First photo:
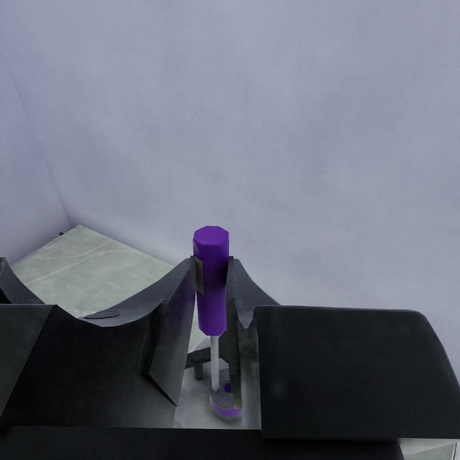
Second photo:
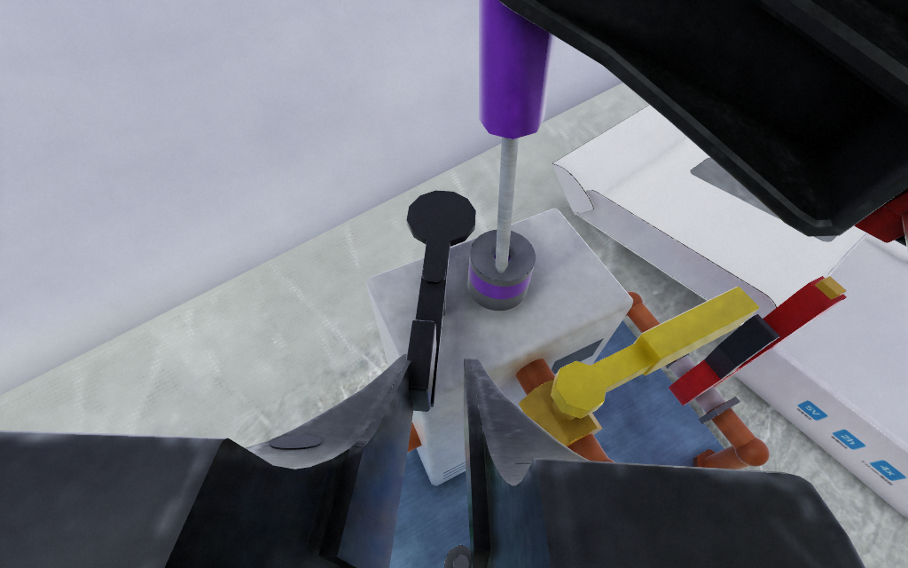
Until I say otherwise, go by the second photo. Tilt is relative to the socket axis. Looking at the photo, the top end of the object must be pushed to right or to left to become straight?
right
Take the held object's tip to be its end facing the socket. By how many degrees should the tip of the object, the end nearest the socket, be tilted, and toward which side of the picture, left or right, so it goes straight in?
4° to the left
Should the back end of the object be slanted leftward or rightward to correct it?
It should be slanted rightward.
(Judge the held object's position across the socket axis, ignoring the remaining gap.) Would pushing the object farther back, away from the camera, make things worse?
No
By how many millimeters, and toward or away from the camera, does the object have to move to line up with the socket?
9.5 mm away from the camera.
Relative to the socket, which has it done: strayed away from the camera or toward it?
toward
